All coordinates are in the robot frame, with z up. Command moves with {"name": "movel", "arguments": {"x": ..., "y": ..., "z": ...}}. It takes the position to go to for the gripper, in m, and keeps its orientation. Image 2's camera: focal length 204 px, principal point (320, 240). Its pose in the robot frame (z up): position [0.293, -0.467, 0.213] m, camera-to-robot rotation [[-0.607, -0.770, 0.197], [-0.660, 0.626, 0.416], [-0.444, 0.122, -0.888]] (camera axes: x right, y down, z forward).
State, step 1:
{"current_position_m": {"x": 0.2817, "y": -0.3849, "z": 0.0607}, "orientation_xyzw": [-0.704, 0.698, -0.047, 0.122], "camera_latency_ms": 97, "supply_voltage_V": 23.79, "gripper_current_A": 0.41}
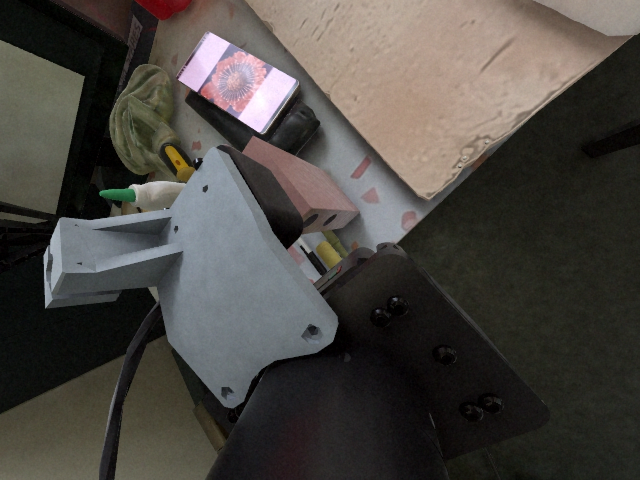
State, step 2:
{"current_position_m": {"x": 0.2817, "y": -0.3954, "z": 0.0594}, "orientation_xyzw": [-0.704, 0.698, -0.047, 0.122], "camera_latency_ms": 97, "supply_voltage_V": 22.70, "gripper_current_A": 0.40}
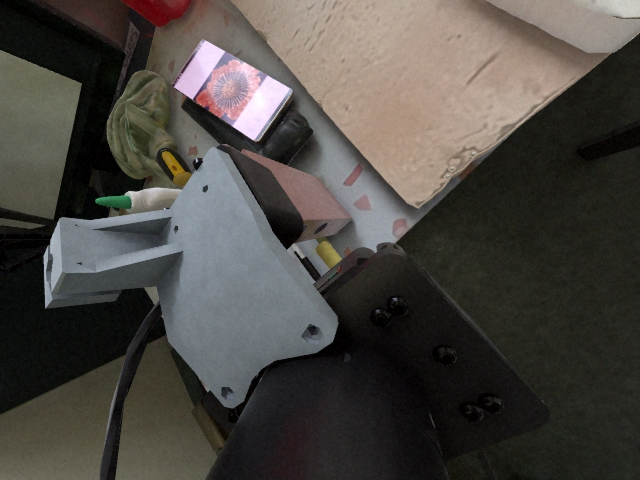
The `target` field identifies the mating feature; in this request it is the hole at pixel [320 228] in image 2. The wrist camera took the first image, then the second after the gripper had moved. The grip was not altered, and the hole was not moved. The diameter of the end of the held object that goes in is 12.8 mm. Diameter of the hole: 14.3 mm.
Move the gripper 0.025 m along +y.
{"name": "movel", "arguments": {"x": 0.2817, "y": -0.3704, "z": 0.0594}}

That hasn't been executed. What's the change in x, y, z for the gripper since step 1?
{"x": 0.0000, "y": -0.0105, "z": -0.0013}

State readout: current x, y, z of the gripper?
{"x": 0.2817, "y": -0.3954, "z": 0.0594}
